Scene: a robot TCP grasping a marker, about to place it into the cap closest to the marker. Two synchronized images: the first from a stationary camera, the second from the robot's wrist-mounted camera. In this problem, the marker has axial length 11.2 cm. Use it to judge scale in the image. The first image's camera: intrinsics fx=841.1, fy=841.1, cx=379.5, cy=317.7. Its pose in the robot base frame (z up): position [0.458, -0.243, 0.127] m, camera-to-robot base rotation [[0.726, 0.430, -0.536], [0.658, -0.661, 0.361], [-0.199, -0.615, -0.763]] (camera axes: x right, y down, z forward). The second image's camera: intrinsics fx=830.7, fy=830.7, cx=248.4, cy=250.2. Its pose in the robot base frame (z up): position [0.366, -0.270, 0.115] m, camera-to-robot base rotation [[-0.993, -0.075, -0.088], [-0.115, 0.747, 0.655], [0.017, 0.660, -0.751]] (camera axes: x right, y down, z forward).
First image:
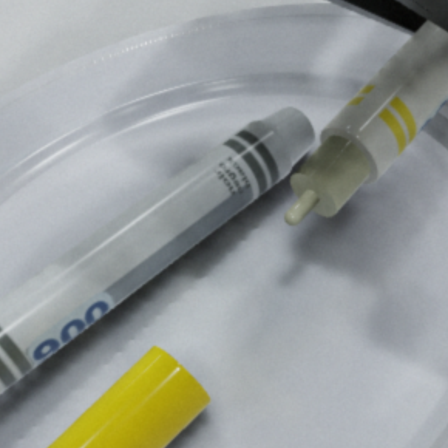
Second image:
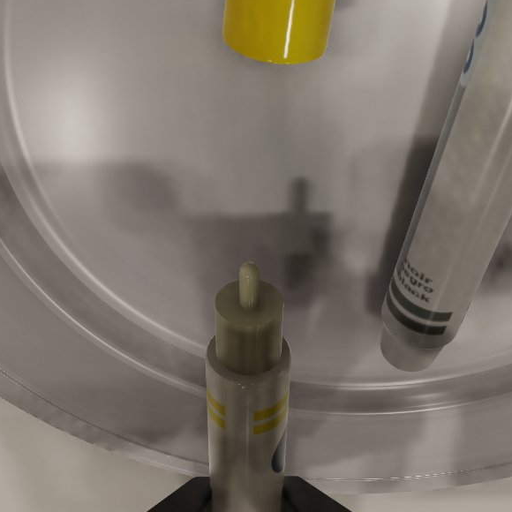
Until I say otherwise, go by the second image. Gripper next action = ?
Tilt the marker's tail end 6° to the left, pivoting on its leading end. Move the marker 1 mm to the left and 9 mm away from the viewer. Then guide it straight in.
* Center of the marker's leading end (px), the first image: x=287, y=223
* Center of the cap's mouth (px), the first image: x=182, y=373
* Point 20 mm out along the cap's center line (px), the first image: x=259, y=298
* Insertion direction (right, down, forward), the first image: [-0.65, 0.68, -0.33]
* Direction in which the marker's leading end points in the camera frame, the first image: [-0.57, 0.72, -0.40]
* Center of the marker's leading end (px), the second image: x=249, y=264
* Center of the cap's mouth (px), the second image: x=274, y=39
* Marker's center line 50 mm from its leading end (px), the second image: x=247, y=463
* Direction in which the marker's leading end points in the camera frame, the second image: [0.01, -0.77, -0.64]
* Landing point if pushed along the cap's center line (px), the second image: x=278, y=72
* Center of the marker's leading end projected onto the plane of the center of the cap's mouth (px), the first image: x=159, y=343
